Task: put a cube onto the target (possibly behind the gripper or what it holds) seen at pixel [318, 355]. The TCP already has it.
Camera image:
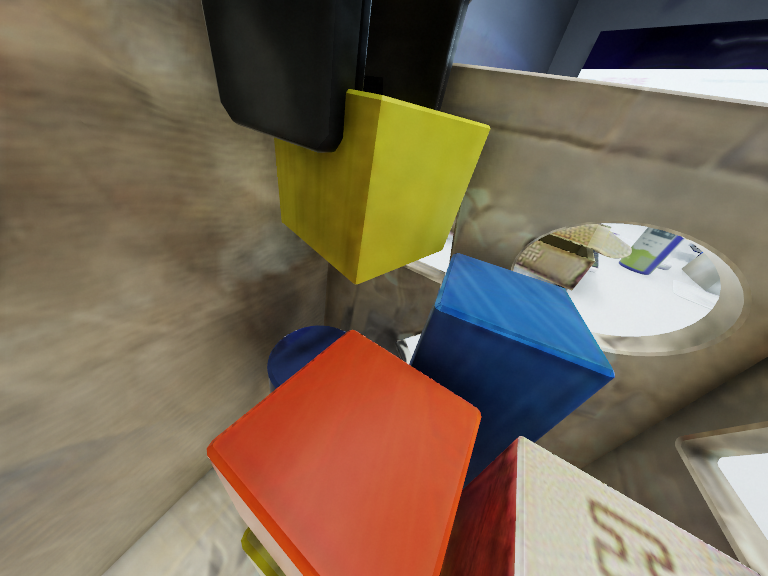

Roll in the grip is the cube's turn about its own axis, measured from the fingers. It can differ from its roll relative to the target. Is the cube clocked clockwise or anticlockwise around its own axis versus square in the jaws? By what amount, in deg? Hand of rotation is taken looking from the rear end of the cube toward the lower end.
Clockwise, 17°

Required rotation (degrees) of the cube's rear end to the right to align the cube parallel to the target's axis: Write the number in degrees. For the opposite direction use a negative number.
1

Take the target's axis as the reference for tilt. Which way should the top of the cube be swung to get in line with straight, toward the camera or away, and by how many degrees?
Away from the camera, 4°

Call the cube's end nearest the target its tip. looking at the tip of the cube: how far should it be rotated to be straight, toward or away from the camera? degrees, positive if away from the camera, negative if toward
-4°

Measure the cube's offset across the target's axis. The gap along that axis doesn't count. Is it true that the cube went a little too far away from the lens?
Yes

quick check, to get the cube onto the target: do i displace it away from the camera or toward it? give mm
toward the camera, 6 mm

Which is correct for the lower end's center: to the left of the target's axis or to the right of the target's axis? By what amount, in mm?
Right, 9 mm

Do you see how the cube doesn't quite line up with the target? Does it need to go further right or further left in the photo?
It needs to go further left.

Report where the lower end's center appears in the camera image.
(364, 237)

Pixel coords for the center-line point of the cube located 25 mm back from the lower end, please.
(382, 116)

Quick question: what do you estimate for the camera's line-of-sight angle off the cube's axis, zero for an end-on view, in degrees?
64°

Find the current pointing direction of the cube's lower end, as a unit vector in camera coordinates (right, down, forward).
[-0.18, 0.78, 0.60]

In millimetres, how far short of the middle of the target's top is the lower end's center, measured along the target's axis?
38 mm

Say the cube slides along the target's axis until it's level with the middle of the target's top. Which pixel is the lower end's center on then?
(348, 342)

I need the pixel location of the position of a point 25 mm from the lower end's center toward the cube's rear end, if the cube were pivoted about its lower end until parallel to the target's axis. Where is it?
(384, 116)
